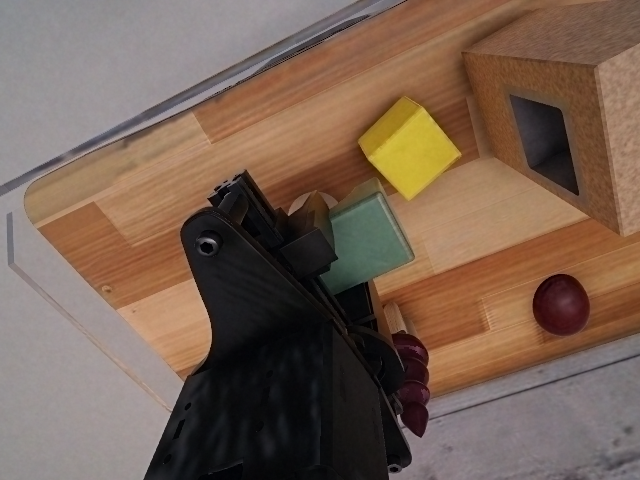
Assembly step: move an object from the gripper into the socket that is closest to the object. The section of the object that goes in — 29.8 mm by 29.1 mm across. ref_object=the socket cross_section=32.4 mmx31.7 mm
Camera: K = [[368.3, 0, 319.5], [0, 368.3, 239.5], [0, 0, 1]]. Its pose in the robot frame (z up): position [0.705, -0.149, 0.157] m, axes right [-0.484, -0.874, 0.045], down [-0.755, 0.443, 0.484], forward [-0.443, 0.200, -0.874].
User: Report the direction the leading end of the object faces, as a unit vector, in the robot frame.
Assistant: [0.02, -1.00, 0.05]
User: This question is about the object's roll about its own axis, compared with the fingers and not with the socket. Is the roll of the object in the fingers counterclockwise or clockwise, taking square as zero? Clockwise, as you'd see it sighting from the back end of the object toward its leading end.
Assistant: Counterclockwise
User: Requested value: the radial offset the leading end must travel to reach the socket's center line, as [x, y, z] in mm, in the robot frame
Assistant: [1.6, 0.0, 3.7]
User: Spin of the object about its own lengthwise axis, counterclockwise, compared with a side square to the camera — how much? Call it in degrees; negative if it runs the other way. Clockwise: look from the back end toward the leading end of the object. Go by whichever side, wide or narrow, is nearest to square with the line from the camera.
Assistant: -18
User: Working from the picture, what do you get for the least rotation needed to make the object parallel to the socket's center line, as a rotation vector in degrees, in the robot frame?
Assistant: [3, 0, -1]
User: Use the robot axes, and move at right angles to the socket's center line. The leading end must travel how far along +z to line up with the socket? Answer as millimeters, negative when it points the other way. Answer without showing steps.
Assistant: +3.7
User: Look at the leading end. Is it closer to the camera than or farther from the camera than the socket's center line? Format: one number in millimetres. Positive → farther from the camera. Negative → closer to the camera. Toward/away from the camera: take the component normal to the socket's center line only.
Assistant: +4.0
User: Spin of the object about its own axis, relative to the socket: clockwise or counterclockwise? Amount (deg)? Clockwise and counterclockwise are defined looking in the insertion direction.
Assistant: Counterclockwise, 11 degrees
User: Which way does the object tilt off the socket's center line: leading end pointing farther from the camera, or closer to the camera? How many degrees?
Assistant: Closer, 3 degrees
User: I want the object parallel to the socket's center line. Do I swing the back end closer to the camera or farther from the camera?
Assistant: Closer
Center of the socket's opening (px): (542, 142)
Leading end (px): (395, 214)
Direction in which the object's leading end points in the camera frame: [0.87, -0.43, -0.25]
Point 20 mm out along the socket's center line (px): (487, 170)
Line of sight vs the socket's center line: 68 degrees
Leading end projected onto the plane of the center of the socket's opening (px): (537, 144)
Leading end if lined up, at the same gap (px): (396, 215)
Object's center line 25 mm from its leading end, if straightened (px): (339, 243)
